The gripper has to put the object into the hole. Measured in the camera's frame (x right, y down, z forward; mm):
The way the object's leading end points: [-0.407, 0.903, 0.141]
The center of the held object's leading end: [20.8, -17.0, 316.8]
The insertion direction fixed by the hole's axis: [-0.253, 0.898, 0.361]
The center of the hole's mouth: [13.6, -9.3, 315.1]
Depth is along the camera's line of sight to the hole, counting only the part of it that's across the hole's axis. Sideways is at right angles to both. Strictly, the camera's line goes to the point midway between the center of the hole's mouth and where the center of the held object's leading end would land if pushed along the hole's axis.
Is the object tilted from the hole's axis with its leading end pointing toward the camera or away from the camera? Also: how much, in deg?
toward, 13 degrees
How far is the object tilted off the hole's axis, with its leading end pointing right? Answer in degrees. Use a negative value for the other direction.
-8
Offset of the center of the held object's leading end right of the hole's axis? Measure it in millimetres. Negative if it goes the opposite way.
4.6
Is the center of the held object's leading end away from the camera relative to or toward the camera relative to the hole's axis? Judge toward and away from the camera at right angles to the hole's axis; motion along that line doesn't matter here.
away
